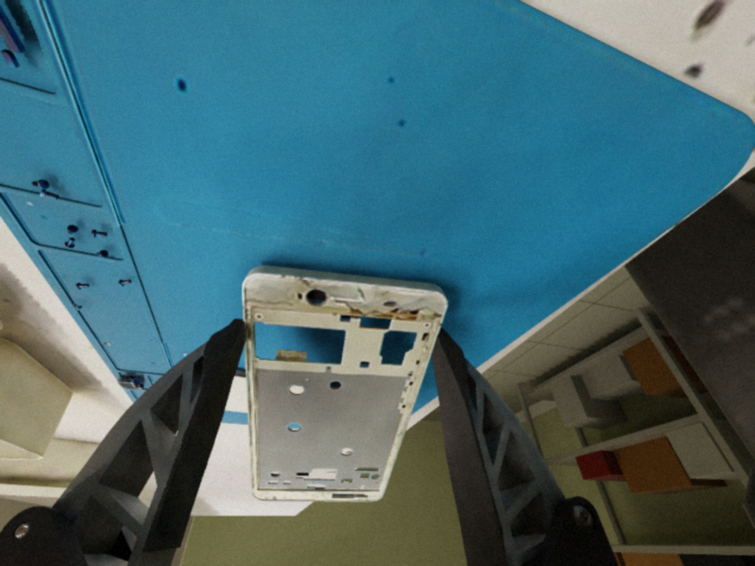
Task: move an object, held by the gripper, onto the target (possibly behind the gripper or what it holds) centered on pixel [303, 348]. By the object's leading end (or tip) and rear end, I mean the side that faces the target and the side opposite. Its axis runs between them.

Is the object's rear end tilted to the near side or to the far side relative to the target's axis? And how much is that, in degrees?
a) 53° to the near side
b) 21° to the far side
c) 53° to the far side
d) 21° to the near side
d
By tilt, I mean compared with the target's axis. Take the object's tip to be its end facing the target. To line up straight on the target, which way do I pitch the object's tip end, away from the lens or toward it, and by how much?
Toward the lens, 21°
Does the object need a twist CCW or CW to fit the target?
It needs a 9° twist CW.
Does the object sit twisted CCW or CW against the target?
It sits twisted 9° CCW.
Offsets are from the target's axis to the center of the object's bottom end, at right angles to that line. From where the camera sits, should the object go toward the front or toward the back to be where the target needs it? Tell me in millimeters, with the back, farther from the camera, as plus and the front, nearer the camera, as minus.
-1.8 mm
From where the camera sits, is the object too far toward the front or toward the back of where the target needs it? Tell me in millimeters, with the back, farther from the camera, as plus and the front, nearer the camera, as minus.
+1.8 mm
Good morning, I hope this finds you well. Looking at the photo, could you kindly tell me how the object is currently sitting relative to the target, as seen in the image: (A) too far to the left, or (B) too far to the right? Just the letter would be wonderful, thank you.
B
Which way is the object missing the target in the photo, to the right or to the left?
It's missing it to the right.
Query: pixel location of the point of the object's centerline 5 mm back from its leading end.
(331, 417)
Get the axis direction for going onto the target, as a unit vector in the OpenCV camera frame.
[-0.01, -0.77, 0.63]
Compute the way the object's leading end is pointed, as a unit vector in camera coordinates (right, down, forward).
[-0.08, -0.50, 0.86]
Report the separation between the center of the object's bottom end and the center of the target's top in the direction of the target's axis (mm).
29.0 mm
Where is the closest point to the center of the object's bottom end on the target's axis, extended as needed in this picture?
(295, 405)
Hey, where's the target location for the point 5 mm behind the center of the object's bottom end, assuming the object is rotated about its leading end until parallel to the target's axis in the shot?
(331, 419)
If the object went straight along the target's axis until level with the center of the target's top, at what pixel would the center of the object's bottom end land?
(336, 352)
